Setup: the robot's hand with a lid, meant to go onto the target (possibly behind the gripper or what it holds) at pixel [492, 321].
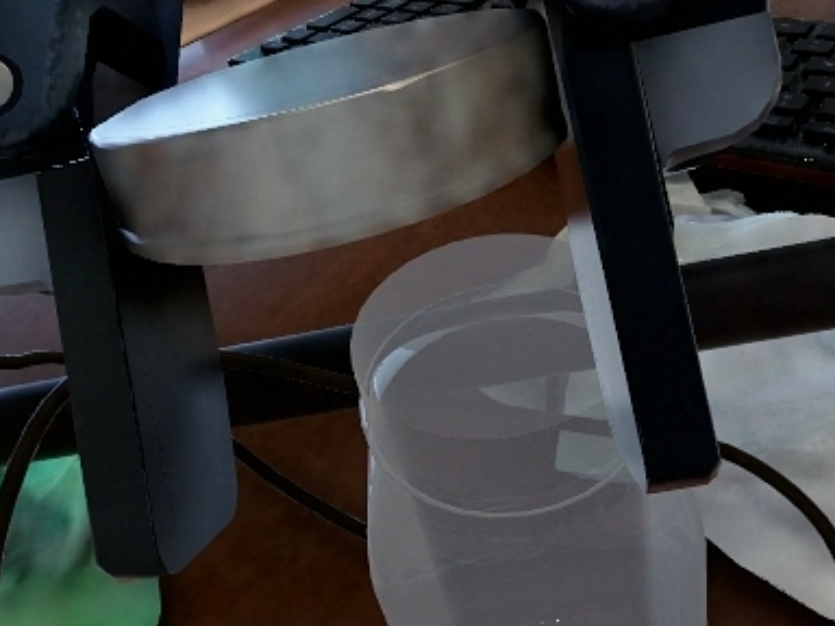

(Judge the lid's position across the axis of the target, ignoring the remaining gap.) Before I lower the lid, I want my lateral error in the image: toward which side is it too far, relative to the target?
The left.

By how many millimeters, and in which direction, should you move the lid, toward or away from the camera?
4 mm away from the camera

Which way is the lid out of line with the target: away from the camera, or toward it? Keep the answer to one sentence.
It is out of line toward the camera.

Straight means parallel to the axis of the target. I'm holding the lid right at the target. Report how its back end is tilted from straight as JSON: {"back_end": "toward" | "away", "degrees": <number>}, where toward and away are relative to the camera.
{"back_end": "away", "degrees": 15}

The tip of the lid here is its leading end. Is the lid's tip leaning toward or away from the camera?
It's leaning toward the camera.

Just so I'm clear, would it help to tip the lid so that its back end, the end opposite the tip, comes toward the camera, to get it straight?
Yes

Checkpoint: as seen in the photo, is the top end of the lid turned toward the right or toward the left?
left

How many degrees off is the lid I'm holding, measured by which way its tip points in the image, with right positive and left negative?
2°
